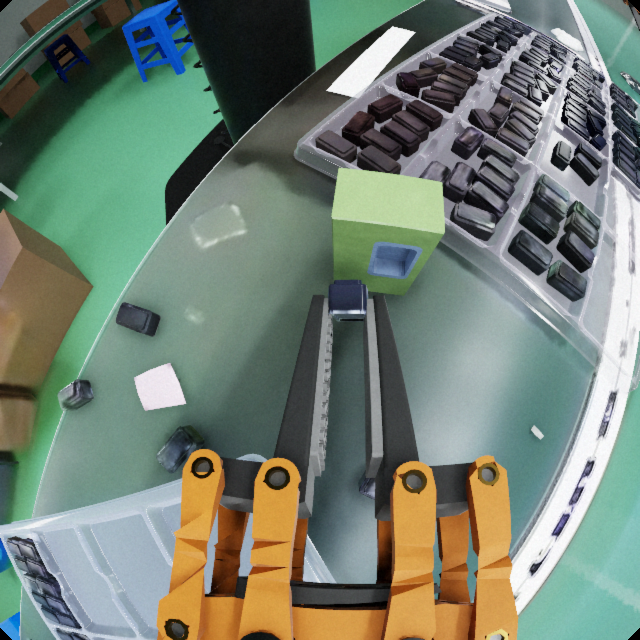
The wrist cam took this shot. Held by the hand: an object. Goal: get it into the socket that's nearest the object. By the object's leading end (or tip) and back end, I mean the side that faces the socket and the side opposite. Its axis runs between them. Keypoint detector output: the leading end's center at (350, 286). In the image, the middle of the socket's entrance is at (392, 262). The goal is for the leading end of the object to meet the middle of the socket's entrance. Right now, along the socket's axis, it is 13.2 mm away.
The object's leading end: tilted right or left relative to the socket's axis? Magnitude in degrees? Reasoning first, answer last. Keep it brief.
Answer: Leading end at (350, 286)
10 mm back along its center line: (350, 310)
If it were straight, that would be at (347, 309)
The difference has a component of 2.4 px right
At about 2.46 px/mm, that's 2.4 / 2.46 = 1.0 mm
Its back end leans asin(1.0 / 10) = 6° that way, so its leading end points left
So: left, 6°
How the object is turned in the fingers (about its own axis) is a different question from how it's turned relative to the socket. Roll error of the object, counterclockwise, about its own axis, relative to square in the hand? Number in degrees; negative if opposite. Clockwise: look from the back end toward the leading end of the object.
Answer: 6
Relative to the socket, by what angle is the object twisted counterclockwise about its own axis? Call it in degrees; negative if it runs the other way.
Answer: 7
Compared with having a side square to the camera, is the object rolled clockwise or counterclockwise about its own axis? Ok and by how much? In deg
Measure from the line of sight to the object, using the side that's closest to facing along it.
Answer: counterclockwise, 5°
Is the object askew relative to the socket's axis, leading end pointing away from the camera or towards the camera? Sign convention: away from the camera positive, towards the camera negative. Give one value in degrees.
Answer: -7
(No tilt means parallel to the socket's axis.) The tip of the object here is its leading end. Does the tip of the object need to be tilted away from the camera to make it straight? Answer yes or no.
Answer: yes
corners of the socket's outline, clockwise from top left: (378, 244), (418, 250), (403, 277), (370, 272)
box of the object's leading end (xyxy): [333, 279, 364, 292]
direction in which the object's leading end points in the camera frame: [0.02, -0.99, 0.11]
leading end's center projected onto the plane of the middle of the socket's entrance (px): (353, 257)
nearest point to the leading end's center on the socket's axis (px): (390, 291)
